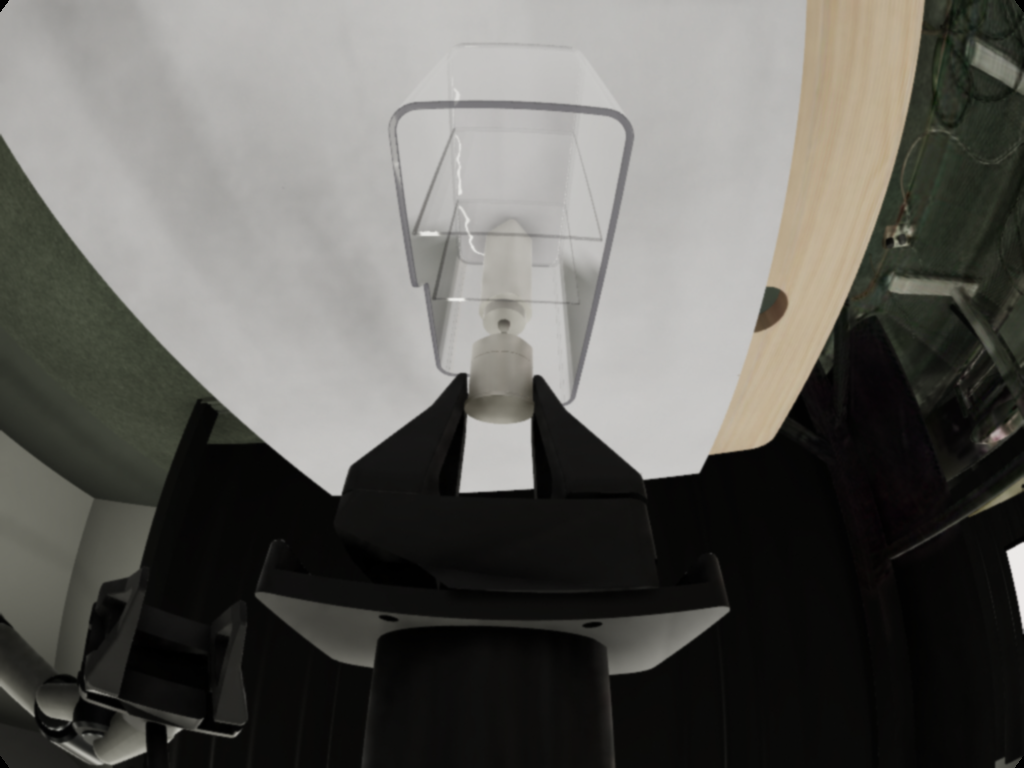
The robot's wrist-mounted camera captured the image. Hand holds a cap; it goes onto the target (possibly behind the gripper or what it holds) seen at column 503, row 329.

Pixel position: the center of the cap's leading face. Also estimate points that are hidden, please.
(502, 350)

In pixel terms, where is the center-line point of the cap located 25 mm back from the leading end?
(500, 407)

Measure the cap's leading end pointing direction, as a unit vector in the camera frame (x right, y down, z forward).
[0.02, -0.89, 0.45]

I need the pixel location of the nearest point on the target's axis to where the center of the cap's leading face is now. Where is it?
(502, 363)

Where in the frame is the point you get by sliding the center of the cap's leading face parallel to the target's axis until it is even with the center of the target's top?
(503, 316)

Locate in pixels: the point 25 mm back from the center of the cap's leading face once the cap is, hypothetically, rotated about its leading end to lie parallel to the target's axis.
(499, 402)

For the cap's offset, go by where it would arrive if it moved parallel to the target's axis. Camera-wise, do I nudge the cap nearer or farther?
farther

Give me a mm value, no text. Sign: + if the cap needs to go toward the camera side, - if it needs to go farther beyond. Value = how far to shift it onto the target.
-8.6

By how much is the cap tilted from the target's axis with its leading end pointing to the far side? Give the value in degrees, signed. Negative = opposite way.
-10

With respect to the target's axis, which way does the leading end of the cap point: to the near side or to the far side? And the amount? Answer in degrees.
Near side, 10°
